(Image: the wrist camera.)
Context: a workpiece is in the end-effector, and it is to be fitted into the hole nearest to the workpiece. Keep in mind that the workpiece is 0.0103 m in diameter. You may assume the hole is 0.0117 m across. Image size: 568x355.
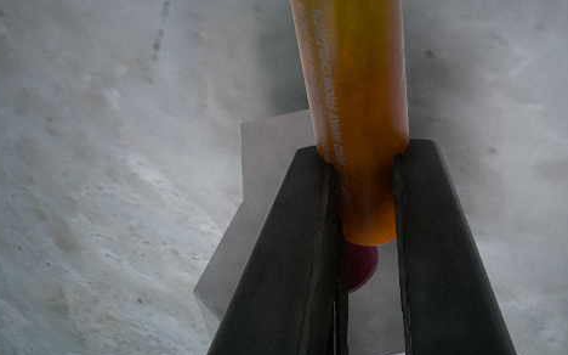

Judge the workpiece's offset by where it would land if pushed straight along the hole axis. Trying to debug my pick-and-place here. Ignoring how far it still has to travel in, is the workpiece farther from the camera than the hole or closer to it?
Closer

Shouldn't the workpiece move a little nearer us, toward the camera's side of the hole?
No

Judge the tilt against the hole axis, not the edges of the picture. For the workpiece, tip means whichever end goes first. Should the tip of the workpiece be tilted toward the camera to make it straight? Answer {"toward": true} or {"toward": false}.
{"toward": true}
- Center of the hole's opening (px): (332, 259)
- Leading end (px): (372, 218)
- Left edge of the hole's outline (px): (289, 265)
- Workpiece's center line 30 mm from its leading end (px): (350, 41)
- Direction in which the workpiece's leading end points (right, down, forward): [0.10, 0.63, 0.77]
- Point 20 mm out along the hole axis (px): (313, 158)
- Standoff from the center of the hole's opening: 12.0 mm
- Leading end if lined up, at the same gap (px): (321, 201)
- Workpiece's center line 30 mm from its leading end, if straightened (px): (347, 25)
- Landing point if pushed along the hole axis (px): (379, 276)
